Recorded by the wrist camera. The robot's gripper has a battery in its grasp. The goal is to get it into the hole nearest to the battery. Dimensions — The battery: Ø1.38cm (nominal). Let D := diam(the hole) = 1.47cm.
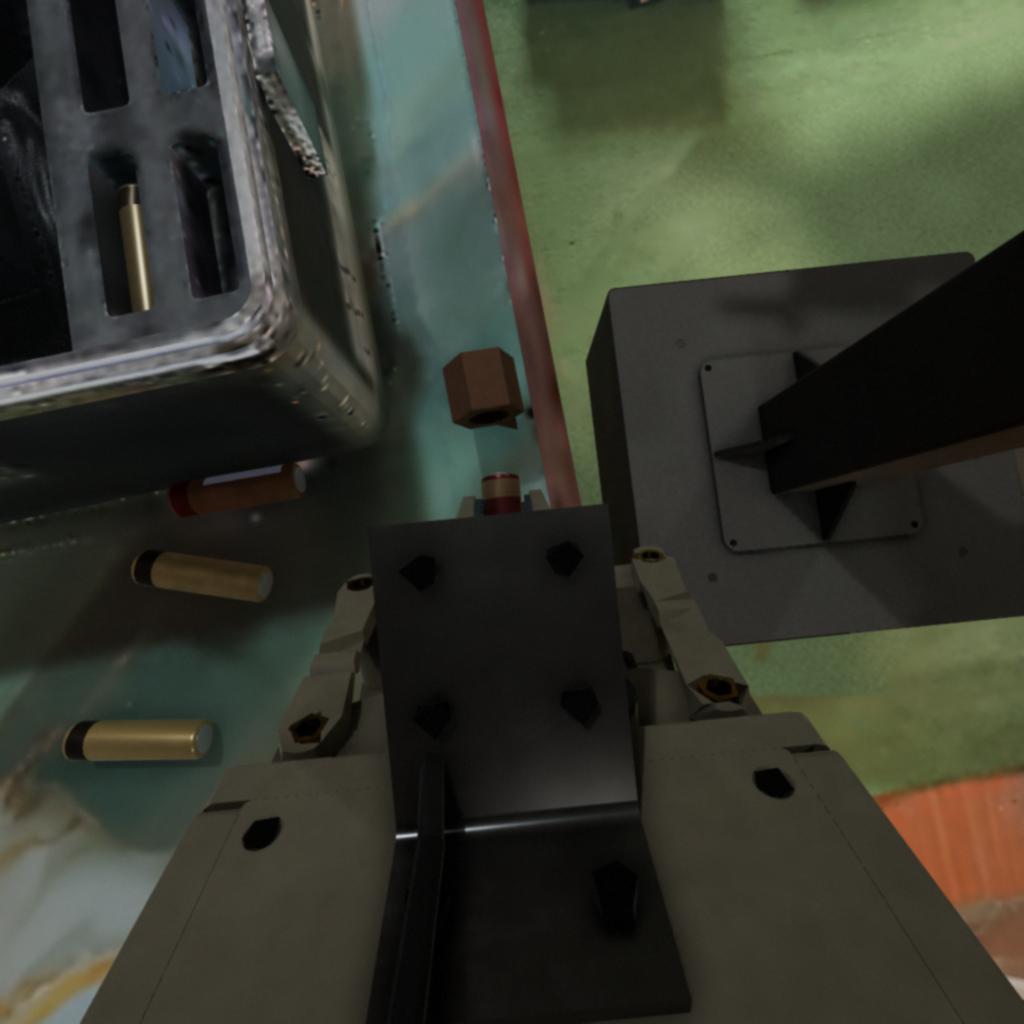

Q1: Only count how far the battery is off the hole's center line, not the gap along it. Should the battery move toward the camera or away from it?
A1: toward
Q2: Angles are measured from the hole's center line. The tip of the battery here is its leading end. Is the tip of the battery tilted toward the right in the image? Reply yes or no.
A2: yes
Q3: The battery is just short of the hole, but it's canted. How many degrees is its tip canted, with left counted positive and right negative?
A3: -6°
